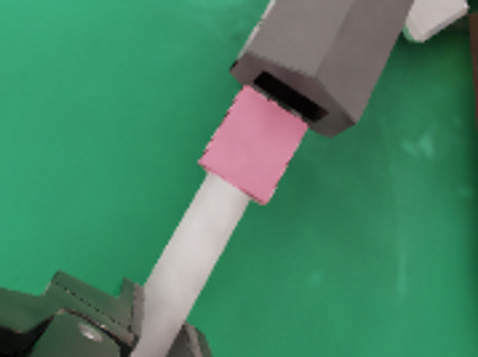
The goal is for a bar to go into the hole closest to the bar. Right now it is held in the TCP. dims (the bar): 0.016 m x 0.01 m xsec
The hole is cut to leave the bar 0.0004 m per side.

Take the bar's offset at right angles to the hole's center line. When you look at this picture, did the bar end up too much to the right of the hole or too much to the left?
left
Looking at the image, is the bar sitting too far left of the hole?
Yes
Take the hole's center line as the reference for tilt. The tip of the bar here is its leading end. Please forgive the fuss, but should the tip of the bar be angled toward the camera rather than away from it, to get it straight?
No
